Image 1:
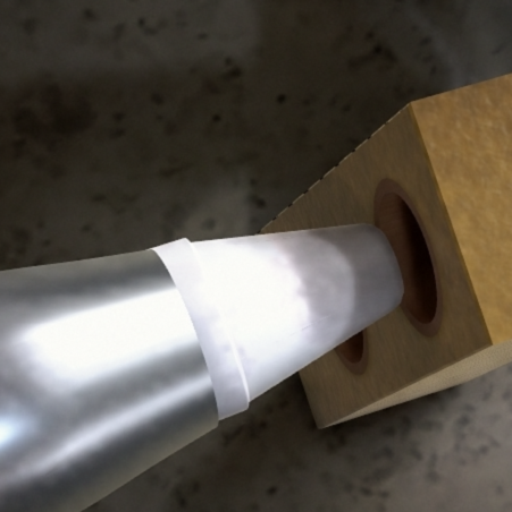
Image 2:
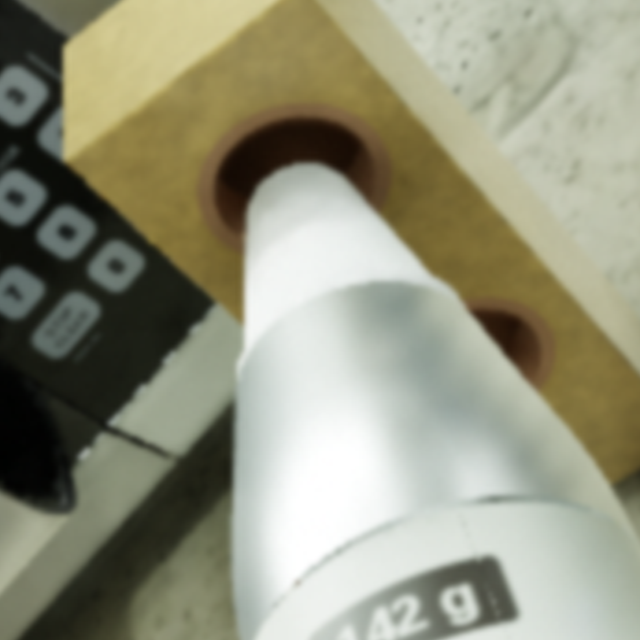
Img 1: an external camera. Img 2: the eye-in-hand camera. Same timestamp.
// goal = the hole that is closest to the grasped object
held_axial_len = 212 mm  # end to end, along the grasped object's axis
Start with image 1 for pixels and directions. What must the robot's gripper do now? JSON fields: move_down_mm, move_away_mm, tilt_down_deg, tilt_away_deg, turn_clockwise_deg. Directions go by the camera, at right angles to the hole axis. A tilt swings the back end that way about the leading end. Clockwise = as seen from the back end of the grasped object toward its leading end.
{"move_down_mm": 0.1, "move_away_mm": -0.4, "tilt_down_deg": -2, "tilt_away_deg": -6, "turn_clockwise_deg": 0}

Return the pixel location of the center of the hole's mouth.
(407, 257)

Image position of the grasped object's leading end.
(392, 261)

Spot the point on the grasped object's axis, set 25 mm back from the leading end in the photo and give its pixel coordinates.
(276, 302)

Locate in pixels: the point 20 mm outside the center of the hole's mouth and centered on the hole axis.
(316, 285)

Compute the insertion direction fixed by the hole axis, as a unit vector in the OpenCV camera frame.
[0.91, -0.28, 0.29]

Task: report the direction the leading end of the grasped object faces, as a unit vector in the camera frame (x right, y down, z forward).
[0.93, -0.33, 0.20]

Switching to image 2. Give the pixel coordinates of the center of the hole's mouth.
(294, 185)

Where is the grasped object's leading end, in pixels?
(297, 198)

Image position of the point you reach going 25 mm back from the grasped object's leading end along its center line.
(331, 295)

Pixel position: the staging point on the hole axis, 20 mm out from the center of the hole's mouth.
(309, 256)

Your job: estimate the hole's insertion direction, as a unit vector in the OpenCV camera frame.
[-0.10, -0.63, 0.77]

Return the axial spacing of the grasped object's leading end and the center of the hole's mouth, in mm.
3.2

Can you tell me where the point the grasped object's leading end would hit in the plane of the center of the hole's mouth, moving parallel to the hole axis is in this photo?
(295, 187)

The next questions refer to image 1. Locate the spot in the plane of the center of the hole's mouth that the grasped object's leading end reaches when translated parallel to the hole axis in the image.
(406, 257)
